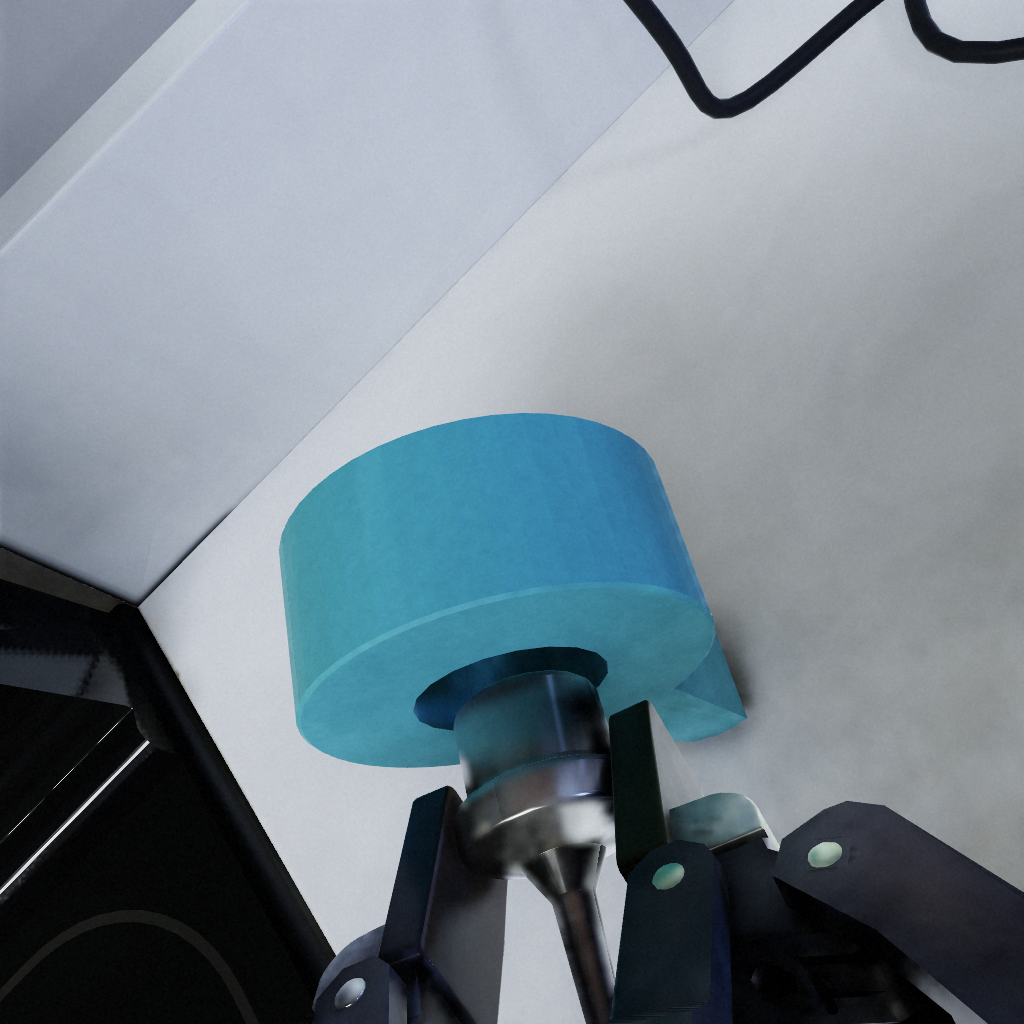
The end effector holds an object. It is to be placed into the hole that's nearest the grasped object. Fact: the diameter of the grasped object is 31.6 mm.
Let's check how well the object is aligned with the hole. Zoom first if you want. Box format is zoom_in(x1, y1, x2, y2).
zoom_in(200, 424, 800, 1024)
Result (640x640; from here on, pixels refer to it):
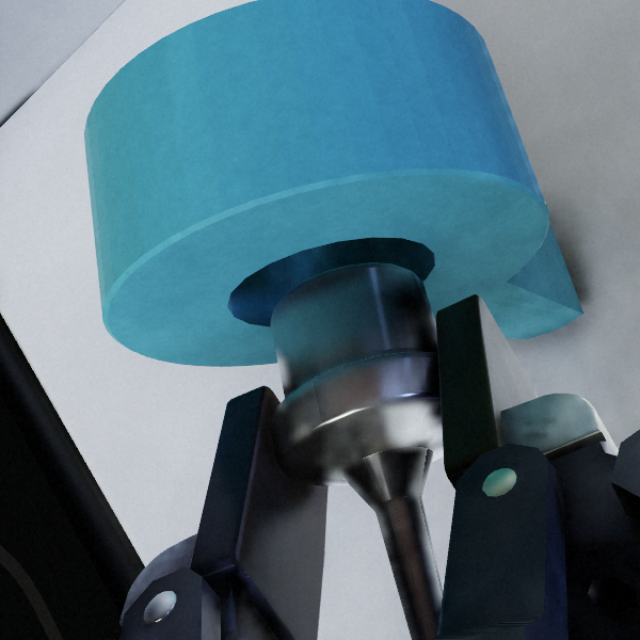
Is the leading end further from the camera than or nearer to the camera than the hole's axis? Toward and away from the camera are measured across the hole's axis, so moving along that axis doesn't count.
Further
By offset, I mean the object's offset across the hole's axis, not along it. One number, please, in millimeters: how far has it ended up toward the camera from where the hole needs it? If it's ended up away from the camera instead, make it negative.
-2.5 mm
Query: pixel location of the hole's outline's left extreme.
[228, 311]
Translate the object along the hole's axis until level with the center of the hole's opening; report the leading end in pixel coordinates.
[343, 288]
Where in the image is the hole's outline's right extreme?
[436, 260]
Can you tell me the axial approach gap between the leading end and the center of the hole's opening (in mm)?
2.3
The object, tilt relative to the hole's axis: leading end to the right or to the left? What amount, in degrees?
1° left
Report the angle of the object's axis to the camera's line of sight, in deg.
63
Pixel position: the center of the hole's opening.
[332, 285]
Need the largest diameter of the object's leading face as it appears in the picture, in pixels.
157
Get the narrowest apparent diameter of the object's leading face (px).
72
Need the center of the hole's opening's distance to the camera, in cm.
16.4 cm
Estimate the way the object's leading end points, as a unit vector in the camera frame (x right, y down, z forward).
[-0.22, -0.75, 0.62]
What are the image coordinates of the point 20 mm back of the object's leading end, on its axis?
[376, 417]
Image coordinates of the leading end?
[346, 301]
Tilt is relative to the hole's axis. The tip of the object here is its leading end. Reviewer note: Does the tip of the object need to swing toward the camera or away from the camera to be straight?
The tip needs to swing 7° toward the camera.
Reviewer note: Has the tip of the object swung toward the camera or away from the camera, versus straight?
The tip has swung 7° away from the camera.
